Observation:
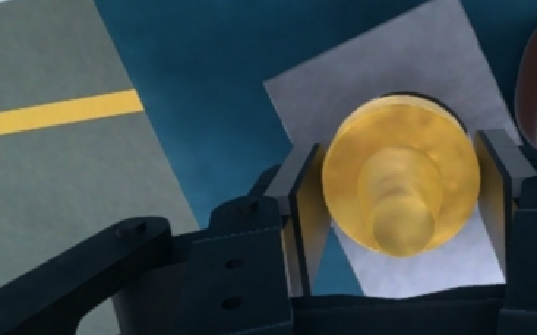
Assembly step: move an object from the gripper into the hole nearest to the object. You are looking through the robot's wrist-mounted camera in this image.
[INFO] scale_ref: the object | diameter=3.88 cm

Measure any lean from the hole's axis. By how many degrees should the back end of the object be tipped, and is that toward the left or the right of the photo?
4°, toward the left.
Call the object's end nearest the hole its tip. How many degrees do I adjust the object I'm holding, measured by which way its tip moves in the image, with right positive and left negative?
4°
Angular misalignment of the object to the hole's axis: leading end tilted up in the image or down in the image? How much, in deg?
Up, 6 degrees
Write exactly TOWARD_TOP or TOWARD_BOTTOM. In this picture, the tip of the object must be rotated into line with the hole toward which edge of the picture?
TOWARD_BOTTOM
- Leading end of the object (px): (400, 164)
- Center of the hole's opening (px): (404, 161)
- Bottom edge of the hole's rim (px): (403, 228)
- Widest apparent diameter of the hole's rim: 139 px
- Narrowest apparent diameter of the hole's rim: 136 px
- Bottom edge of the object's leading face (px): (399, 230)
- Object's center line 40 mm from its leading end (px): (400, 219)
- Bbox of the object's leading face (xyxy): [330, 94, 471, 230]
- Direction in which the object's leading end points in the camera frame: [0.04, -0.25, 0.97]
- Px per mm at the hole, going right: 3.5
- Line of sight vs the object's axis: 16 degrees
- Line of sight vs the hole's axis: 10 degrees
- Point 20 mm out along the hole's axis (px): (399, 173)
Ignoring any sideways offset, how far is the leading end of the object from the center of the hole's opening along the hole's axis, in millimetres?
Hard to tell when looking along the axis: probably 0 to 14 mm. A side view would help.
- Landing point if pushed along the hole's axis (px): (402, 160)
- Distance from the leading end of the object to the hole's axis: 0.6 mm
